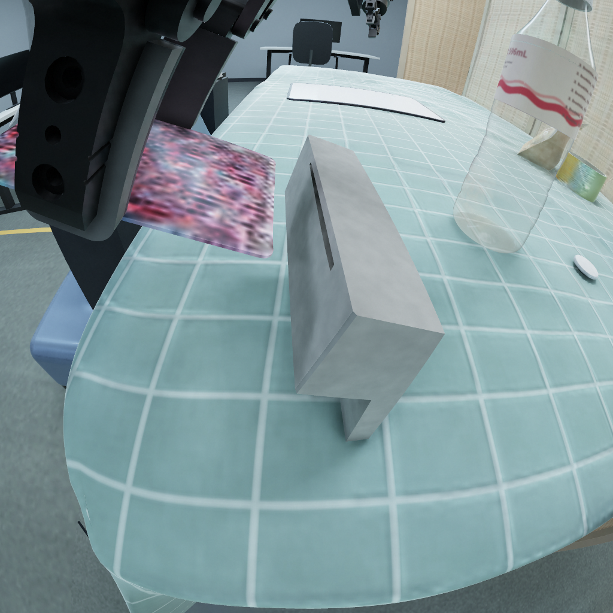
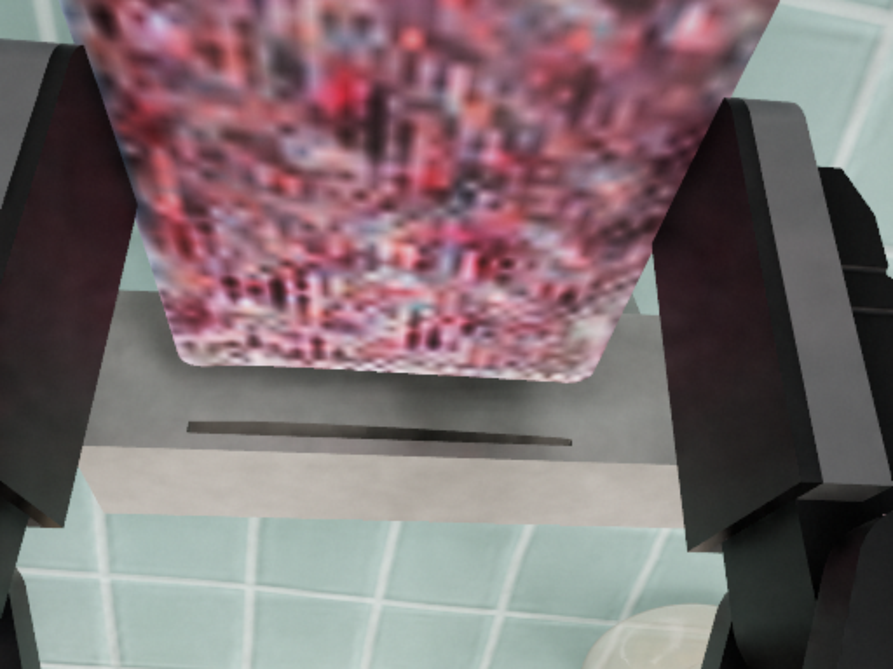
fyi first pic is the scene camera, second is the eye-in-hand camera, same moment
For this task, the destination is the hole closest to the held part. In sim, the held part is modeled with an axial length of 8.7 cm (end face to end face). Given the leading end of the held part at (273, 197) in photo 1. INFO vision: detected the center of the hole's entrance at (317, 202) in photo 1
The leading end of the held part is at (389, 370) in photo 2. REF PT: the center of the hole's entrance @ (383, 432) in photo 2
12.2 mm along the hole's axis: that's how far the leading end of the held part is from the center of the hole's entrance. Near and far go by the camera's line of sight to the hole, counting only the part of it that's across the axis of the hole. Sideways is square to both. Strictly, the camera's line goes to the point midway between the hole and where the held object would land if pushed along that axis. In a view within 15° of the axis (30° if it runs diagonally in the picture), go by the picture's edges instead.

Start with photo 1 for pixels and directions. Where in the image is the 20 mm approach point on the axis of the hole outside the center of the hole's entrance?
(249, 183)

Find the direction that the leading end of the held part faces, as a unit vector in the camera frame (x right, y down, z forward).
[0.89, 0.26, 0.38]

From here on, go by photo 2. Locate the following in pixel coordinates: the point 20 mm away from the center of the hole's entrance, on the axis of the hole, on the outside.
(387, 353)

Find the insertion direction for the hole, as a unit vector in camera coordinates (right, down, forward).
[-0.09, 0.61, 0.78]

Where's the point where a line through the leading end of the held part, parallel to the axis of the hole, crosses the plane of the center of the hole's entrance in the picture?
(386, 417)

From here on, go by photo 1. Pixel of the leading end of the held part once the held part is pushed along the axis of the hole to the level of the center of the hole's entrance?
(314, 209)

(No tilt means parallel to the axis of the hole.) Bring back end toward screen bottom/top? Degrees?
Toward screen bottom, 5°

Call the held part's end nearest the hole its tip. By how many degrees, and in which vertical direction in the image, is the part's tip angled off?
5° down

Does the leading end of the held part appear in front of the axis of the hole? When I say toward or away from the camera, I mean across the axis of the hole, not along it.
no

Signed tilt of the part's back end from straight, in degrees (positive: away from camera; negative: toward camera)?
-2°

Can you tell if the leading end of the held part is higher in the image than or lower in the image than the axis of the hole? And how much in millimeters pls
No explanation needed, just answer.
2.3 mm lower

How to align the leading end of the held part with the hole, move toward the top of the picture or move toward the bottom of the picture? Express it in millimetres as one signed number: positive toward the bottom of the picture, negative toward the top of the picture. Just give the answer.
-2.3

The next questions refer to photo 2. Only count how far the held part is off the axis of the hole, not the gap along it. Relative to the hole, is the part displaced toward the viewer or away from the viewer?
Away from the viewer
